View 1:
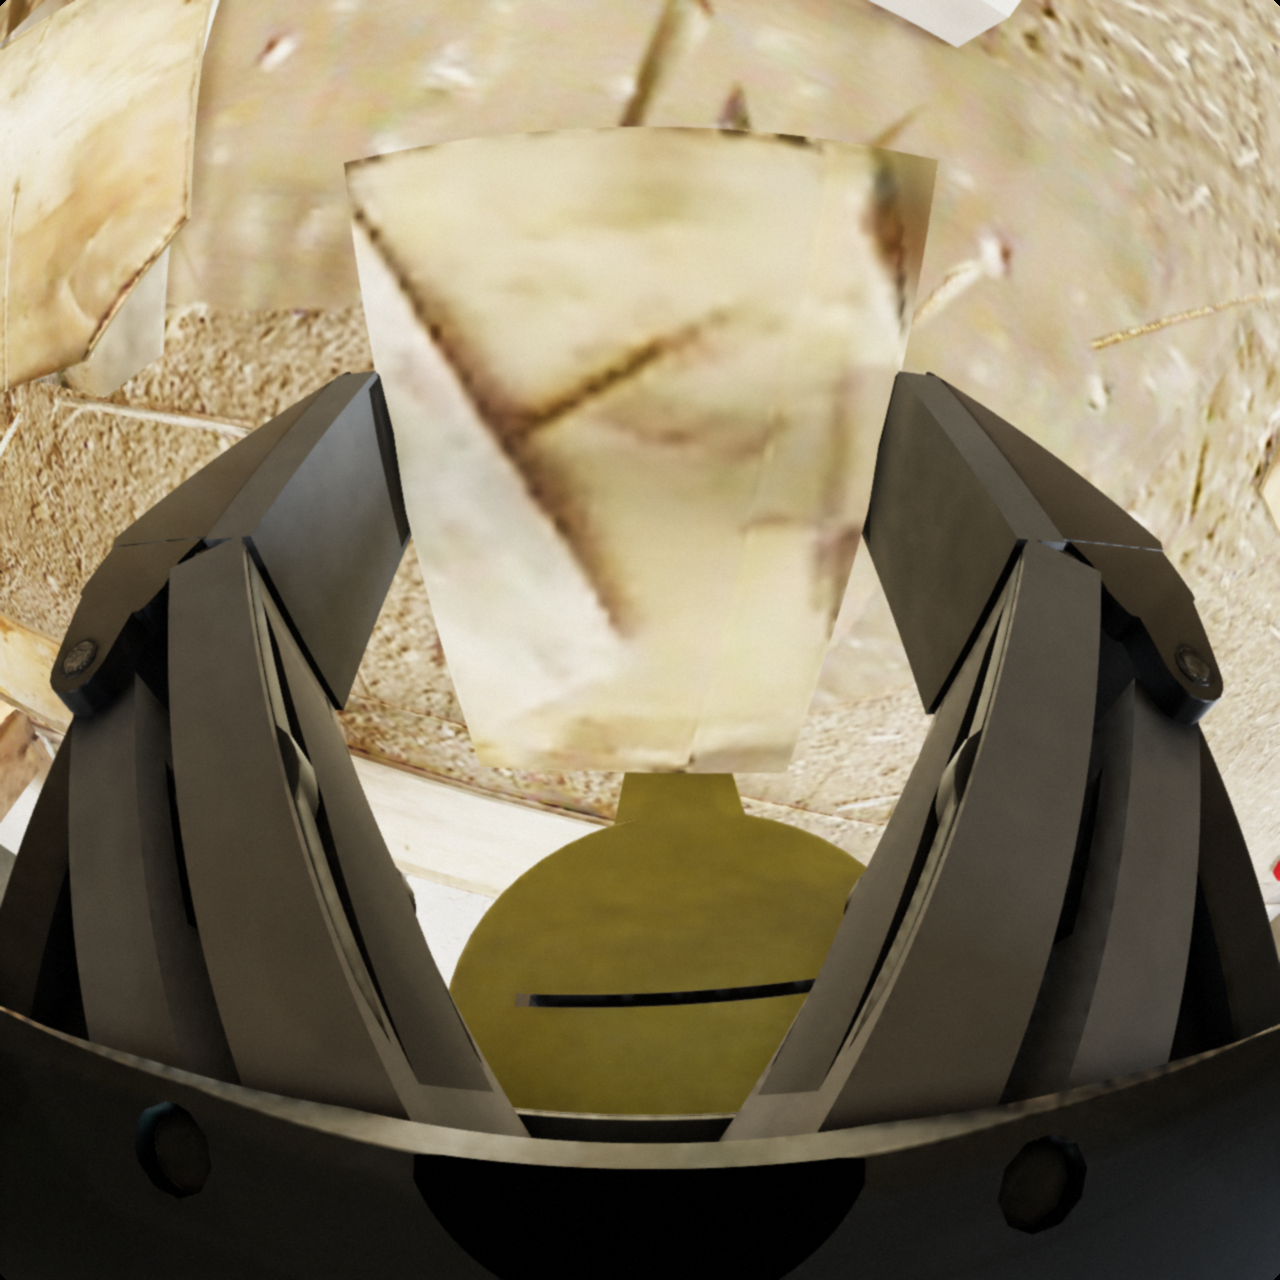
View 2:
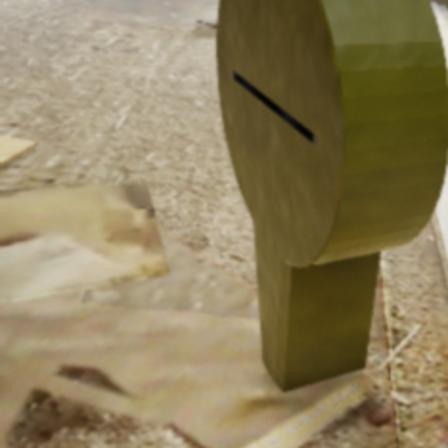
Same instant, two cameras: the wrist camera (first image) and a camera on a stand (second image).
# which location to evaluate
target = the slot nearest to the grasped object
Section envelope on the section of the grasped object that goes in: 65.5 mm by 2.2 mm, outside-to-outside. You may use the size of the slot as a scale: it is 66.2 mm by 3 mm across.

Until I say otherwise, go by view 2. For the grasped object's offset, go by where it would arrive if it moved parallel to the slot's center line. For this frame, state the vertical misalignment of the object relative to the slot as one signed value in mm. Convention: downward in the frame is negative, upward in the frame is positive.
-33 mm
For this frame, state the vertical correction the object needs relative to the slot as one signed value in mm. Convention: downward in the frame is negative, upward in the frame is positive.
+33 mm
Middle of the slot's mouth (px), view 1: [685, 997]
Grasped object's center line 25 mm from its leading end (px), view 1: [635, 667]
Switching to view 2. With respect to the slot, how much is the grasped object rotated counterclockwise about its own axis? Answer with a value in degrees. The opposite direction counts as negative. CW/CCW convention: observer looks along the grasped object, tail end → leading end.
1
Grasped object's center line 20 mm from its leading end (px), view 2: [83, 232]
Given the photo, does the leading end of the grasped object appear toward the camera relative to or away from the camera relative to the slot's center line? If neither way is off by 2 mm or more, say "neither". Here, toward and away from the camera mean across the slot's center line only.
Away
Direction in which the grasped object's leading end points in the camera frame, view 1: [-0.02, 0.83, 0.56]
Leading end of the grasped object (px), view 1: [633, 769]
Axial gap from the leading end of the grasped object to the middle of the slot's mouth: 37 mm
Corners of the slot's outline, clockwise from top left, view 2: [233, 70], [313, 133], [313, 143], [234, 79]
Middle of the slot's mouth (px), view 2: [269, 103]
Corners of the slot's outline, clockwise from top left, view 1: [530, 994], [843, 974], [846, 986], [528, 1006]
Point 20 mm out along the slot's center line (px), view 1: [678, 956]
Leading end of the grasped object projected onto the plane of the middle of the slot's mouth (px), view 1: [654, 874]
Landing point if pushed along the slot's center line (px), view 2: [277, 205]
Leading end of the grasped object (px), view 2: [158, 224]
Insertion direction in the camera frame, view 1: [0.12, 0.82, 0.55]
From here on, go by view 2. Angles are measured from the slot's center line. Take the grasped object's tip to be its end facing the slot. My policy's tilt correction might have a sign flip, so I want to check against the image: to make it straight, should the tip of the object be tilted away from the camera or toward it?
The tip should be tilted away from the camera.
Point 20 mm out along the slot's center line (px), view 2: [204, 108]
